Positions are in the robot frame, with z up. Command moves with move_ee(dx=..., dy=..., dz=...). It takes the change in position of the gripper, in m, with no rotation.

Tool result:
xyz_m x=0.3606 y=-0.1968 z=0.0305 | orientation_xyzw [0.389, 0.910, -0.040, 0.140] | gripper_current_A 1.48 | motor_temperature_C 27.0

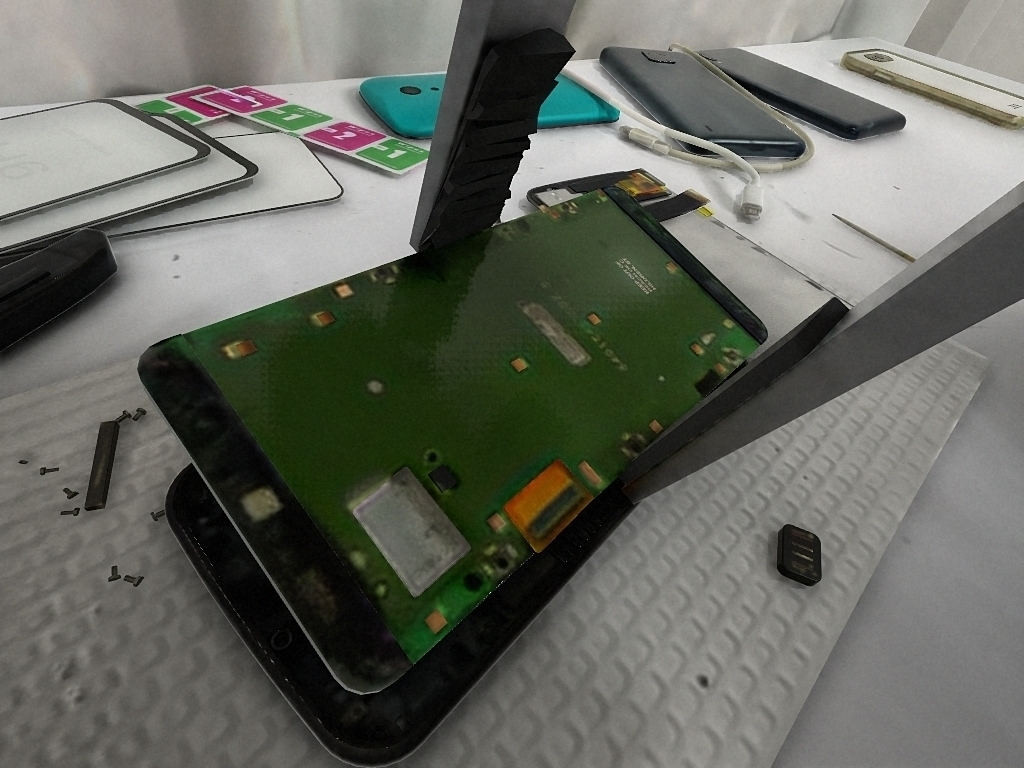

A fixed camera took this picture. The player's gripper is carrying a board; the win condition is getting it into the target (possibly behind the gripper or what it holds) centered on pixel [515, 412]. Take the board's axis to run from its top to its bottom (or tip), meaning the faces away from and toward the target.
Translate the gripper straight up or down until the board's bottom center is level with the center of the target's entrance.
move_ee(dx=0.0000, dy=0.0000, dz=-0.0187)
